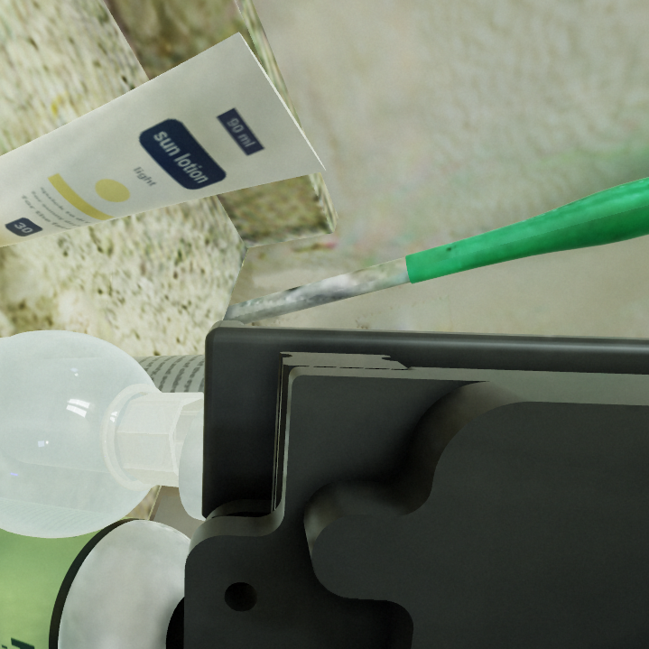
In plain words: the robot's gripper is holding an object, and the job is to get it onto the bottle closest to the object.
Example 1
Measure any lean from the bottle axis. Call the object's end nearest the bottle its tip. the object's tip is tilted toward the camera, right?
yes
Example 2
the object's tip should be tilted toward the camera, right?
no
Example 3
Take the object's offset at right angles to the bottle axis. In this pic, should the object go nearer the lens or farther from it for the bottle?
Farther
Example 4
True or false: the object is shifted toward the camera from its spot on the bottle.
True
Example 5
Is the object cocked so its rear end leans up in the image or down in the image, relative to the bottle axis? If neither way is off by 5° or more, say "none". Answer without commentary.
down
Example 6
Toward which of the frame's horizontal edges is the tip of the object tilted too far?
Toward the top edge
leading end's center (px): (210, 458)
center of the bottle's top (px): (198, 439)
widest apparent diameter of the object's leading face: 122 px
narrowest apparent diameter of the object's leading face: 56 px
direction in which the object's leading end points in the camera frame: [-0.87, -0.14, 0.47]
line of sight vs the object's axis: 63°
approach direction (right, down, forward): [-0.83, -0.01, 0.55]
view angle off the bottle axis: 55°
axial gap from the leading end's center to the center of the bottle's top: 4.4 mm
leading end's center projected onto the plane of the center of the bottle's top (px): (195, 457)
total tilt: 9°
